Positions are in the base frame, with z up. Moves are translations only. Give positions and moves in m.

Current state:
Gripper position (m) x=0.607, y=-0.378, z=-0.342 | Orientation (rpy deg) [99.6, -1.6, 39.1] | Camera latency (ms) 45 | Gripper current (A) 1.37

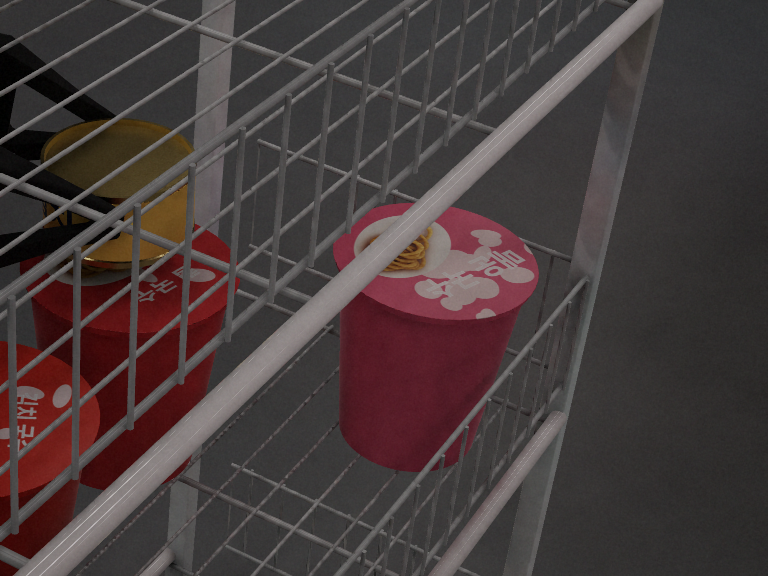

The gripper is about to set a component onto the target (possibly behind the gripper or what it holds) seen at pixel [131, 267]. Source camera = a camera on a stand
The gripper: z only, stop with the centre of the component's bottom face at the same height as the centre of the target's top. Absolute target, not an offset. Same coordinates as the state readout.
x=0.607, y=-0.378, z=-0.366

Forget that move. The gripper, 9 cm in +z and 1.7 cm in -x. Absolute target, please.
x=0.590, y=-0.378, z=-0.252
